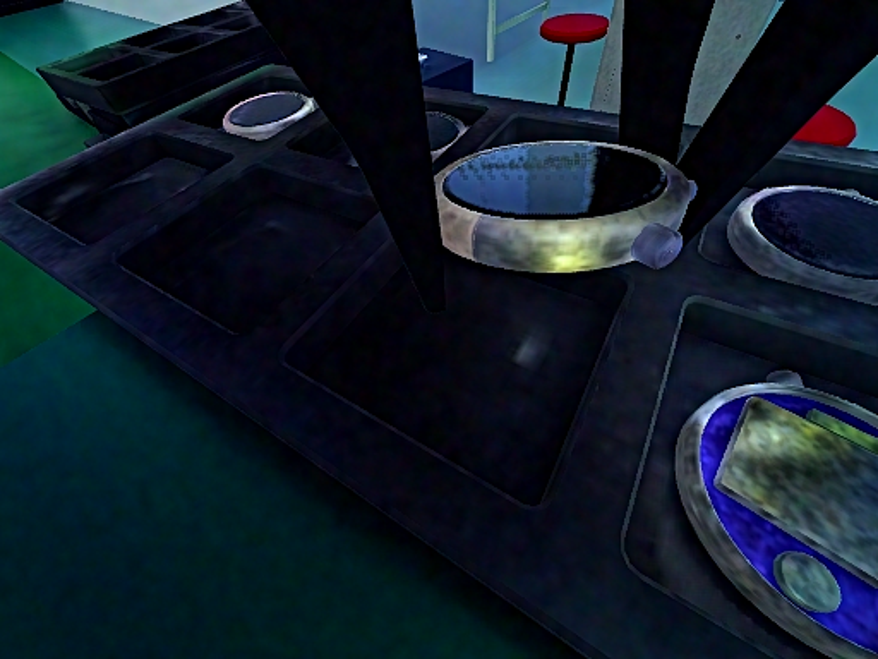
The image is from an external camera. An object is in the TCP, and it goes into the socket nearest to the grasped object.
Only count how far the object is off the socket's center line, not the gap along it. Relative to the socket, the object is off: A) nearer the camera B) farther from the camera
B
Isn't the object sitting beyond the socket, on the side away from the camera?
Yes
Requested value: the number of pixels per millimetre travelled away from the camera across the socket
3.3
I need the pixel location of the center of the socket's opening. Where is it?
(460, 315)
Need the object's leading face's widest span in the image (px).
243 px
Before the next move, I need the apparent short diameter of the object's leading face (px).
103 px
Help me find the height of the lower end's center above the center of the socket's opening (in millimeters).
22 mm
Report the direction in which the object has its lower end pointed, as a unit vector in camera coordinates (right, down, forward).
[0.10, 0.75, 0.66]
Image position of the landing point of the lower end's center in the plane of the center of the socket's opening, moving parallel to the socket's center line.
(528, 293)
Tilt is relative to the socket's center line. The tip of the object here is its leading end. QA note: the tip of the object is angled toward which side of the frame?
Right
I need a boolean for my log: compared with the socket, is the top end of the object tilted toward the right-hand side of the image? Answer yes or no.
no
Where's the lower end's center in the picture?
(542, 217)
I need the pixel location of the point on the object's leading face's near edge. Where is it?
(549, 280)
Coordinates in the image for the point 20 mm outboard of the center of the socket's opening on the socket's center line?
(457, 251)
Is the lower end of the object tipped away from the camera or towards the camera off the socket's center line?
Towards
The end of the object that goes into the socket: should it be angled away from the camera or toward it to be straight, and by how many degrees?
Away from the camera, 12°
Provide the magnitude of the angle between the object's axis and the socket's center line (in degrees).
12 deg
